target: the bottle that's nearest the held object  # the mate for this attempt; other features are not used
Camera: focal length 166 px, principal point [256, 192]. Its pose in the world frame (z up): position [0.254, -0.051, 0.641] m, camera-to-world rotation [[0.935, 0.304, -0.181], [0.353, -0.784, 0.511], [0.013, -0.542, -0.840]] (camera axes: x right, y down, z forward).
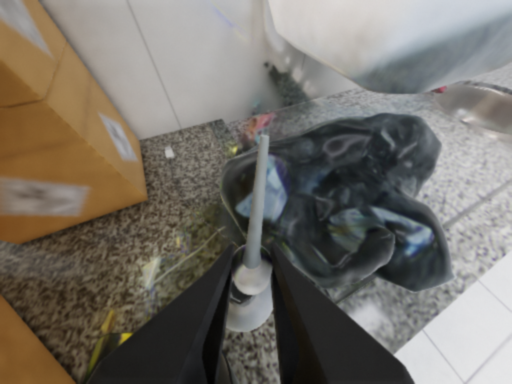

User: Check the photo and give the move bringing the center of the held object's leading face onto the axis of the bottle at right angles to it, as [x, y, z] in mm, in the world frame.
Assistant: [-4.7, -9.6, 0.0]
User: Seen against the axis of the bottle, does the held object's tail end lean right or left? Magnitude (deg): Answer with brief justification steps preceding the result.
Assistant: Leading end at [251, 273]
50 mm back along its center line: [251, 235]
If it were straight, that would be at [250, 258]
The difference has a component of 0.9 px right
At about 2.28 px/mm, that's 0.9 / 2.28 = 0.4 mm
Its tail end leans asin(0.4 / 50) = 0° that way
Final answer: 0 degrees
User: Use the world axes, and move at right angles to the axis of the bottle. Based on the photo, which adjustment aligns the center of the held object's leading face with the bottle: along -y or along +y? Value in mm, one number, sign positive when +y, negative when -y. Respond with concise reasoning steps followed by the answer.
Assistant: Move right ≈ -7.8 mm, along [0.94, 0.35, 0.00]
Move toward the bottom of the picture ≈ 7.3 mm, along [0.35, -0.94, 0.00]
y: -7.8 × 0.35 + 7.3 × -0.94 = -9.6 mm
Final answer: -9.6
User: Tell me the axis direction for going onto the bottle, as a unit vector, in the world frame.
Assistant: [0.00, 0.00, -1.00]
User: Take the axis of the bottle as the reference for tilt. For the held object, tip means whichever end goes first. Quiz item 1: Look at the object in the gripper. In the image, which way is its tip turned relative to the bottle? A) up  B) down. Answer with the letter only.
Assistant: B
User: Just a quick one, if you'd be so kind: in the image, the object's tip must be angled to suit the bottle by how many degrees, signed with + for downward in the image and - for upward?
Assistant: -11°
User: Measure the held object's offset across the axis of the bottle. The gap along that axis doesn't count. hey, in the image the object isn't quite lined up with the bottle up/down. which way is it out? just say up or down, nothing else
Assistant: up
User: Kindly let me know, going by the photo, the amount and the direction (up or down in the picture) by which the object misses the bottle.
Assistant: Up, 7.3 mm
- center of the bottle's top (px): [240, 286]
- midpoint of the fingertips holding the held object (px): [252, 250]
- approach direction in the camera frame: [-0.01, 0.54, 0.84]
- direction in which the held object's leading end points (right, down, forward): [-0.02, 0.70, 0.72]
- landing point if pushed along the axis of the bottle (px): [251, 274]
